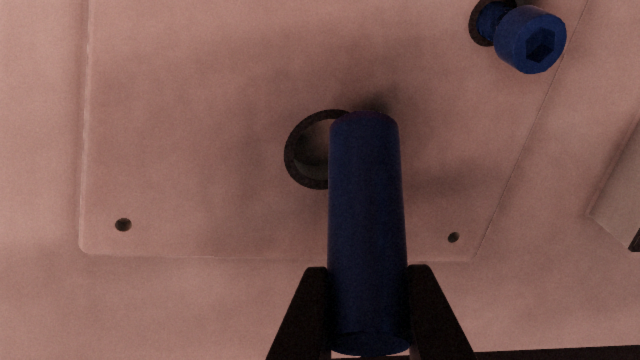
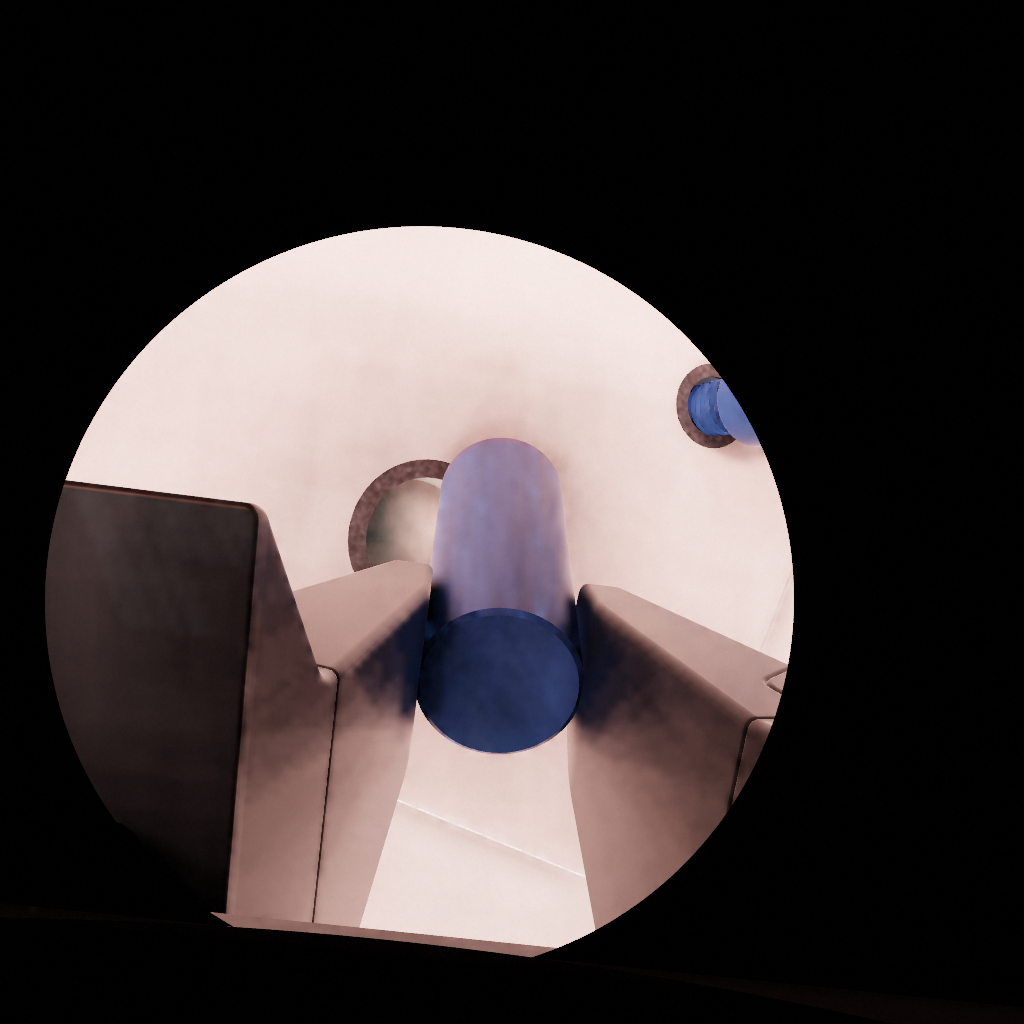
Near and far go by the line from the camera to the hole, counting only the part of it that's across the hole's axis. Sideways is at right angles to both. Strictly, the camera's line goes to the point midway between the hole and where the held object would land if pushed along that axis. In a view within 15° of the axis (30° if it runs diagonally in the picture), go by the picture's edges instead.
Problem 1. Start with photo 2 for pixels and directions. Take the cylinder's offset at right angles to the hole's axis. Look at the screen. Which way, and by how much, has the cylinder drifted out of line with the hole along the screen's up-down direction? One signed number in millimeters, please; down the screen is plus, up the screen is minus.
-6 mm
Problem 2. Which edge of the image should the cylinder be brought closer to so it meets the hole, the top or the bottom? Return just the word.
bottom
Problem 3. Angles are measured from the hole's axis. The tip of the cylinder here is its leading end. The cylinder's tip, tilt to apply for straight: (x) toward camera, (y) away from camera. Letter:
x
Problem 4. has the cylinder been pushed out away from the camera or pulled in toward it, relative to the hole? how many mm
pushed out away from the camera, 8 mm
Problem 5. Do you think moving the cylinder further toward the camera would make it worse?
No
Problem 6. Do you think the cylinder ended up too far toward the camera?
No
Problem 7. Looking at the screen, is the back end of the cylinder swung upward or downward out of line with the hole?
downward
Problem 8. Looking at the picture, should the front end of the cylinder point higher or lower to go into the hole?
lower
